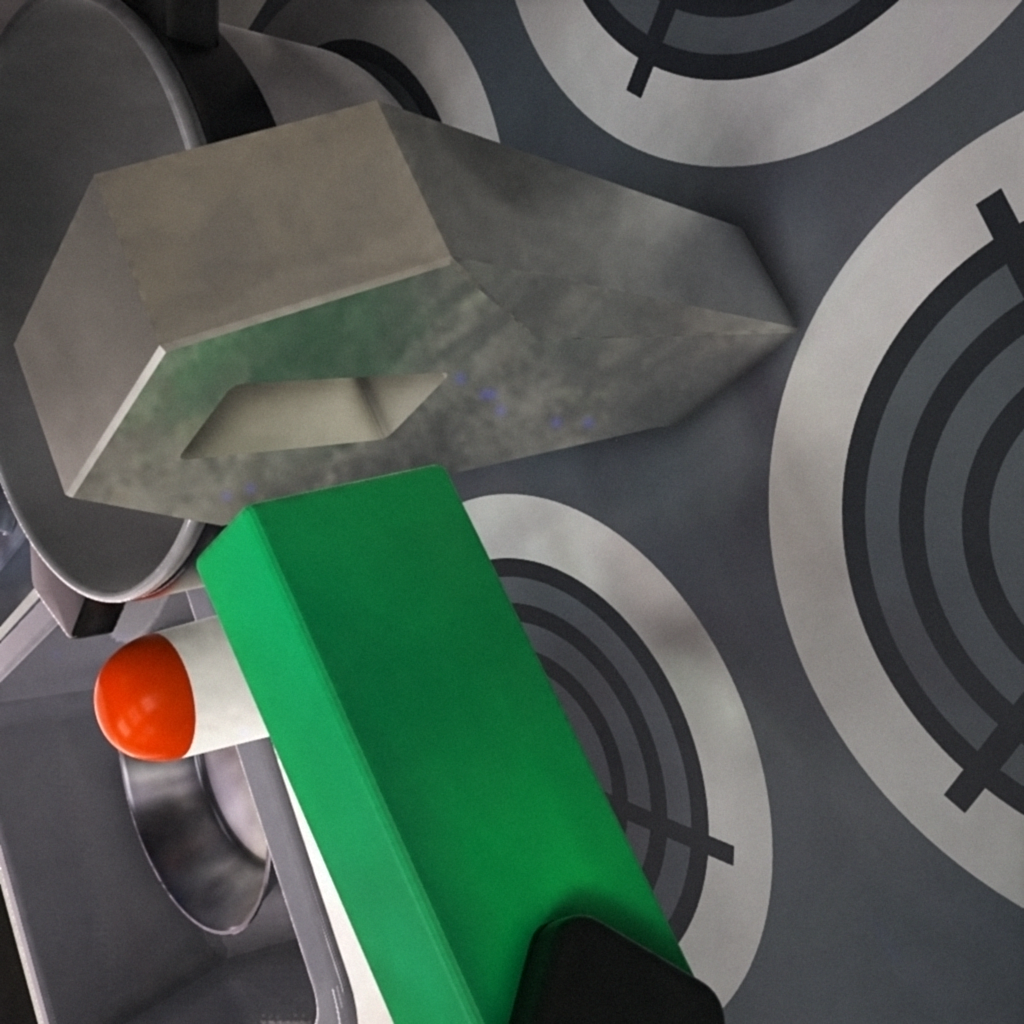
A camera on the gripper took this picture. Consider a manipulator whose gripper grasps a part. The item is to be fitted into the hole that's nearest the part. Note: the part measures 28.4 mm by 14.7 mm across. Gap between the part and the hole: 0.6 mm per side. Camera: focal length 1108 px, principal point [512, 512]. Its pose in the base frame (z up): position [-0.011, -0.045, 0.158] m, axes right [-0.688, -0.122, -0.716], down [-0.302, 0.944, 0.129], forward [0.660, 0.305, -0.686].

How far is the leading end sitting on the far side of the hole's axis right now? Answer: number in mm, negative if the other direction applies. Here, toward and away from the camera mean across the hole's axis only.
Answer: 2.7

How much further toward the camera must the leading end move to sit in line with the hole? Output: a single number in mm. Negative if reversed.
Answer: 2.7

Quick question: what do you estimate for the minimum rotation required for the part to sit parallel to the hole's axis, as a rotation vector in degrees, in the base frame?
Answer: [3, 3, 1]

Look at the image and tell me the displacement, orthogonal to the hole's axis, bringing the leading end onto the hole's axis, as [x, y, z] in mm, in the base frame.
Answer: [-3.1, -3.1, -1.4]

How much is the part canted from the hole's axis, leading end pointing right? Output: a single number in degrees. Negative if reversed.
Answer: -2

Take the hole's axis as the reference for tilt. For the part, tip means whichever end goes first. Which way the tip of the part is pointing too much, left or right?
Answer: It points too much to the left.

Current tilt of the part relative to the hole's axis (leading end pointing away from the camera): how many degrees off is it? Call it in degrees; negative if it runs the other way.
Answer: -3

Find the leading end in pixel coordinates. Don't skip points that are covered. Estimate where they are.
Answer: [322, 507]

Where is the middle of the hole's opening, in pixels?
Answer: [319, 414]

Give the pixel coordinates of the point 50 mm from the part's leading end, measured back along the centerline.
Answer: [511, 917]

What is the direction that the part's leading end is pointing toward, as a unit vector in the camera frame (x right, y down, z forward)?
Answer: [-0.44, -0.88, 0.19]

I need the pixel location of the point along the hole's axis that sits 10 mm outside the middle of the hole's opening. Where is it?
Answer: [350, 490]

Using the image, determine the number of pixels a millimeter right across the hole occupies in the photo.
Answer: 8.7

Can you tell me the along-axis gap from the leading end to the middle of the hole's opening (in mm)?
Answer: 9.7 mm

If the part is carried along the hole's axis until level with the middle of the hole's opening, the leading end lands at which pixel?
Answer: [292, 435]
